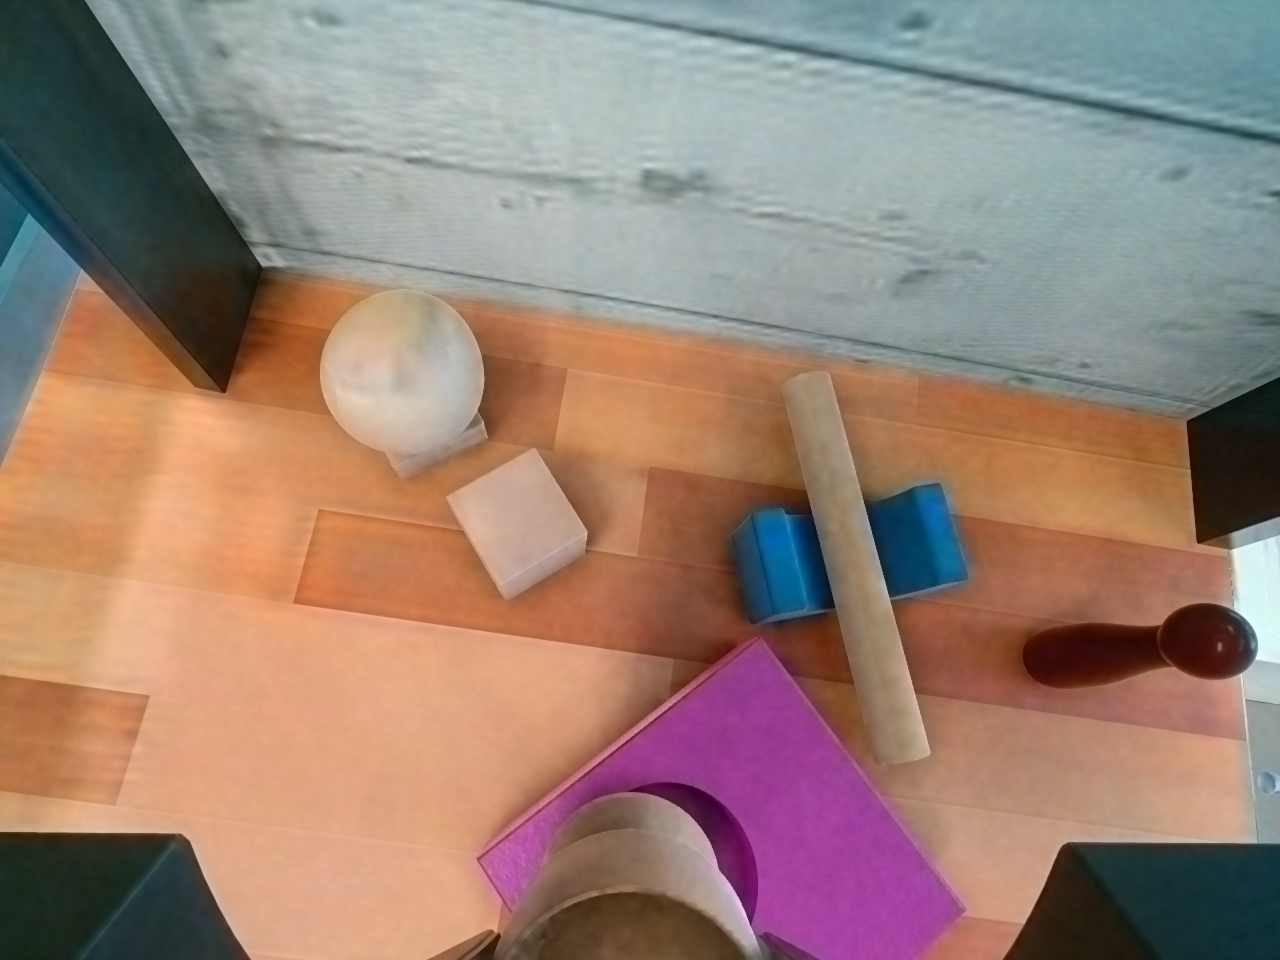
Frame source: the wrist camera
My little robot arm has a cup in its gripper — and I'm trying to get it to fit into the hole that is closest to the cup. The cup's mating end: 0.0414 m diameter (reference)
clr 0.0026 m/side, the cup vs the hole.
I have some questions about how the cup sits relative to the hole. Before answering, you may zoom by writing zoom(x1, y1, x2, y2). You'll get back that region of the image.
zoom(450, 500, 910, 960)
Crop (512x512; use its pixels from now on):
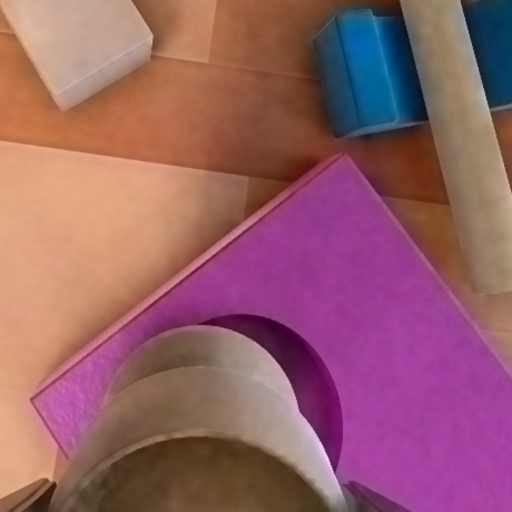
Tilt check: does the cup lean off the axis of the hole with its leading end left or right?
right
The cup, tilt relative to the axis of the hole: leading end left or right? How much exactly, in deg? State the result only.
right, 5°
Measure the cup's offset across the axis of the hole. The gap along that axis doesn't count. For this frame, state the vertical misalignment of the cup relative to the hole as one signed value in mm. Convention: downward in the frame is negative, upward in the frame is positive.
+3.1 mm
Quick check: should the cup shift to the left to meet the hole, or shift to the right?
It should shift to the right.
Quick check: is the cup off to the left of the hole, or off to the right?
It's off to the left.
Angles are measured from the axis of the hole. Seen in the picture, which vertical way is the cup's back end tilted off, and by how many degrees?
Down, 12°
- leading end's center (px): [200, 424]
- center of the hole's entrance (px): [240, 425]
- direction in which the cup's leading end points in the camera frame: [-0.01, 0.08, 1.00]
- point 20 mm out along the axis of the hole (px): [253, 446]
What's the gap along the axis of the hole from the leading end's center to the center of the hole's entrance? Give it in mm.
Hard to tell when looking along the axis: about 5 to 27 mm. A side view would settle it.
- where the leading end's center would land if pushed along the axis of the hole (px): [194, 411]
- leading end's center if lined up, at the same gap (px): [249, 439]
